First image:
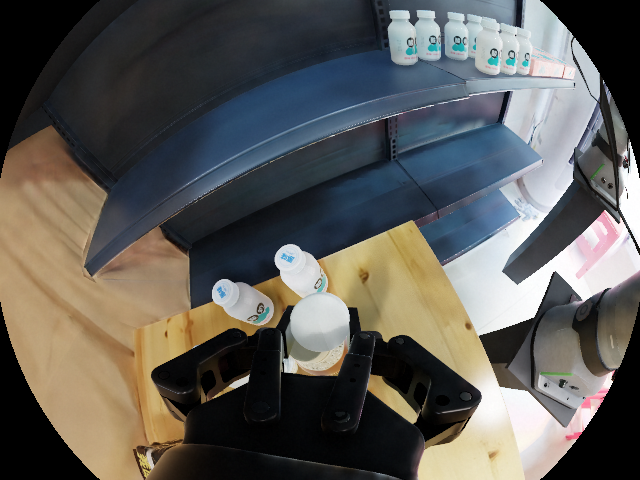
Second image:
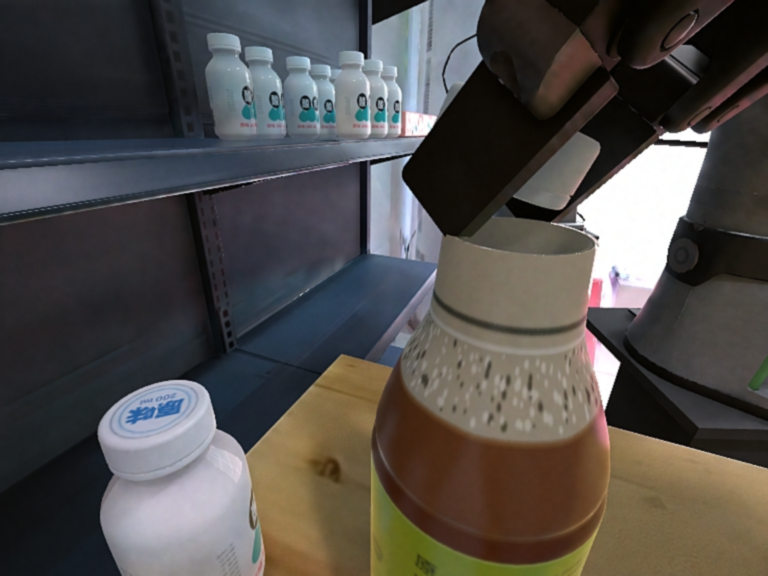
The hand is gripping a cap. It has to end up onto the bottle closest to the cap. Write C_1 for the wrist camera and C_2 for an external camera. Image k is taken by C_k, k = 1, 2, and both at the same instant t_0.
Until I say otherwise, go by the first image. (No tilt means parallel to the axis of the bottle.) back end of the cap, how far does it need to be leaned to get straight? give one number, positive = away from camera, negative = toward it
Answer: +15°
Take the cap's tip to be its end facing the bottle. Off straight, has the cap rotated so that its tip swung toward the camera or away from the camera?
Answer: Away from the camera
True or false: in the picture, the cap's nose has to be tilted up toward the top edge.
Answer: False
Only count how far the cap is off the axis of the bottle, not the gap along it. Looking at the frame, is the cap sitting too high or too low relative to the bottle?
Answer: Too high
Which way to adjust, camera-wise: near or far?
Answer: Far.
